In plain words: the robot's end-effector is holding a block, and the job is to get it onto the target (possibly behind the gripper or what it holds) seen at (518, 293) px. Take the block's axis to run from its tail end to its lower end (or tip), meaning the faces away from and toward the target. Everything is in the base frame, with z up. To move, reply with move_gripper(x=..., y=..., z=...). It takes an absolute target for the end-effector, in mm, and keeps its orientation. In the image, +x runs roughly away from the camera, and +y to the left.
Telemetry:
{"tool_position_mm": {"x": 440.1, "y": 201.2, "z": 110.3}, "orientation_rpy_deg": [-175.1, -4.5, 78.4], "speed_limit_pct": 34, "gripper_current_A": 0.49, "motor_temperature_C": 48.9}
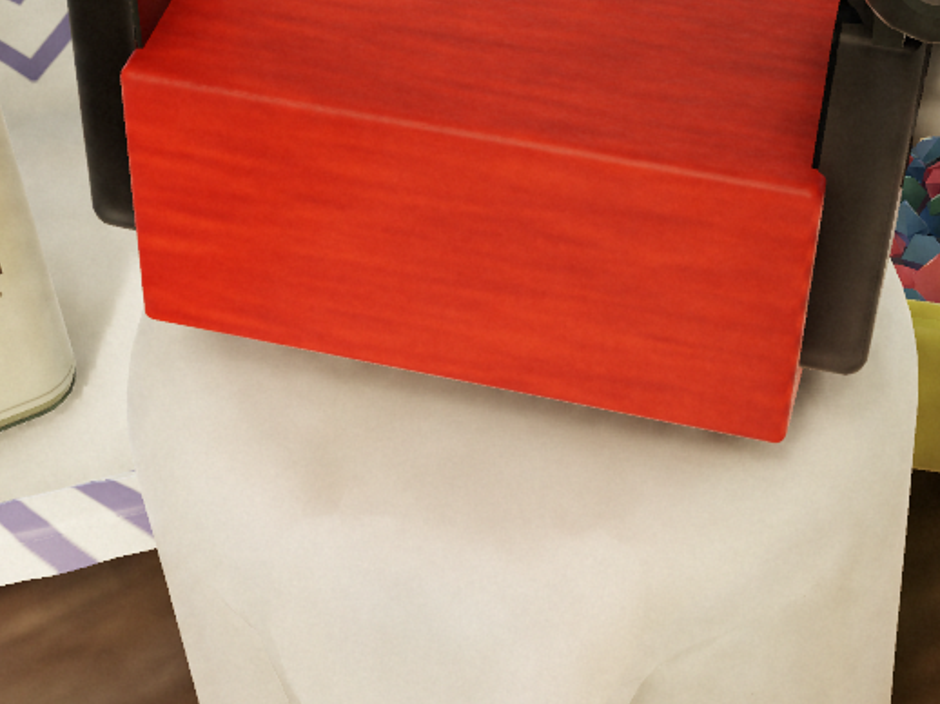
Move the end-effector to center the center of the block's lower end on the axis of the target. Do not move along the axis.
move_gripper(x=442.7, y=199.3, z=110.3)
